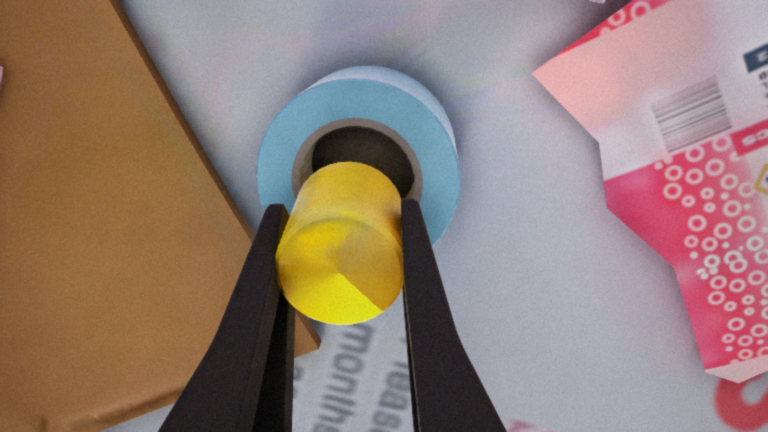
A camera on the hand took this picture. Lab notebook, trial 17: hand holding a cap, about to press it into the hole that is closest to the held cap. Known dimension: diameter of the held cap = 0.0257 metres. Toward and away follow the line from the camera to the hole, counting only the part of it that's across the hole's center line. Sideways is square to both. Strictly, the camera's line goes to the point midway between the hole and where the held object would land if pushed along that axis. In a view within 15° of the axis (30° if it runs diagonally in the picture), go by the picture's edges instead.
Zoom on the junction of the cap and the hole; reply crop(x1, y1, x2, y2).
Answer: crop(230, 100, 490, 360)
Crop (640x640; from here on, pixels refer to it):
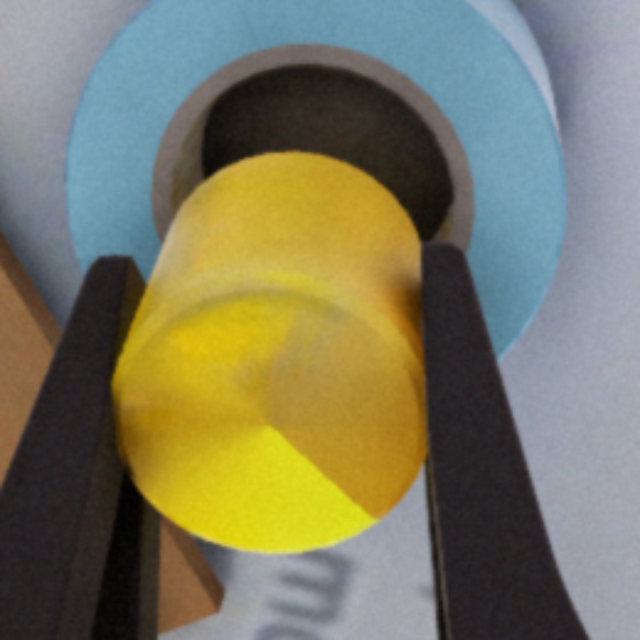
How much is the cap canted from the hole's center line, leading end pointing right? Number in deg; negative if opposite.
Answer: -5
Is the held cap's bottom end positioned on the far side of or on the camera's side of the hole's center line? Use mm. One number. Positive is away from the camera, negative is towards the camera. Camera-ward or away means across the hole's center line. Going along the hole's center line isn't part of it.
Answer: 7
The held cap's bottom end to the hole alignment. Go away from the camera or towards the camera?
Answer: Towards
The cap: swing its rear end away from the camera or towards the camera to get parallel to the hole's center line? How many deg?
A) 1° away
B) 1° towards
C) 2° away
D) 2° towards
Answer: D
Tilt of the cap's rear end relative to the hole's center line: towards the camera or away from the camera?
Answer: Away
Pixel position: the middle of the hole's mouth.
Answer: (311,205)
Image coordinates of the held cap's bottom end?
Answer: (293,277)
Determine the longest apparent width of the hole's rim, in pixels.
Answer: 285
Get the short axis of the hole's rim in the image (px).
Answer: 269
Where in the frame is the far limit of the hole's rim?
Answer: (262,327)
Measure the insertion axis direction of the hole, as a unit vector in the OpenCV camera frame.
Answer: [0.08, -0.34, 0.94]
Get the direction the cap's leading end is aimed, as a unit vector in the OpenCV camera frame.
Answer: [0.01, -0.41, 0.91]
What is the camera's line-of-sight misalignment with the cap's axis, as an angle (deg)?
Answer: 24
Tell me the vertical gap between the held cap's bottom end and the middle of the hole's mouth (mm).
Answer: 3
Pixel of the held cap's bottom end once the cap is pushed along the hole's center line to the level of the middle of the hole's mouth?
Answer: (297,268)
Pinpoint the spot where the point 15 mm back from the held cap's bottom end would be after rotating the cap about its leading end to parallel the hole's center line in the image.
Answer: (271,334)
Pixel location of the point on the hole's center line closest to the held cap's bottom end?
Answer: (308,213)
